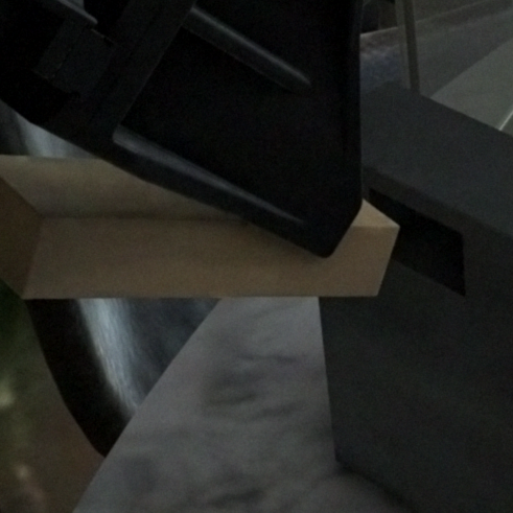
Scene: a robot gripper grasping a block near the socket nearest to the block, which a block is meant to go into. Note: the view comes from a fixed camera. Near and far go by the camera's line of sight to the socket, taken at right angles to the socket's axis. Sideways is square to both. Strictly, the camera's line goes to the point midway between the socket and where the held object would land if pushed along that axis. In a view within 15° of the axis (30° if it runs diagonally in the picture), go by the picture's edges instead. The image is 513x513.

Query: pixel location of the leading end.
(350, 231)
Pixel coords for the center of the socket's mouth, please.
(416, 241)
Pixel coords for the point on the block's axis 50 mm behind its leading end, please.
(126, 227)
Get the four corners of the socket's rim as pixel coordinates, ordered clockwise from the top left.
(368, 186), (461, 233), (465, 297), (373, 248)
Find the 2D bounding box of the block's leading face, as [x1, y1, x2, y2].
[301, 168, 401, 297]
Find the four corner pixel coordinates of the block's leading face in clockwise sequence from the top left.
(323, 168), (401, 226), (377, 297), (301, 237)
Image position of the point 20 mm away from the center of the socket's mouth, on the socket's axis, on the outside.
(344, 288)
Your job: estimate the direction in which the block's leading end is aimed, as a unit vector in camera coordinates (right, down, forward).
[0.75, 0.03, 0.66]
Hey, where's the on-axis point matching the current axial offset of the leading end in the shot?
(342, 289)
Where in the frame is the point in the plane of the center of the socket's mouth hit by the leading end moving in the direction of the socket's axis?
(426, 184)
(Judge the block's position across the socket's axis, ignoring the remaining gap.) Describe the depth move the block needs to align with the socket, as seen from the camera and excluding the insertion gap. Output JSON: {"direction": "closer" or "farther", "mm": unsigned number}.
{"direction": "farther", "mm": 13}
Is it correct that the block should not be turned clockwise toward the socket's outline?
Yes
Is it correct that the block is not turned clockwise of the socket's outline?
No
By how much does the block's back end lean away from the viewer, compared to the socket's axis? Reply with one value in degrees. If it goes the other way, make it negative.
-13
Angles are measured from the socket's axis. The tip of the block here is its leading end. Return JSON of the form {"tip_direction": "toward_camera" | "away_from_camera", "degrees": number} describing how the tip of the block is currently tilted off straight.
{"tip_direction": "away_from_camera", "degrees": 13}
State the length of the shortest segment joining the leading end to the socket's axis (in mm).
16 mm
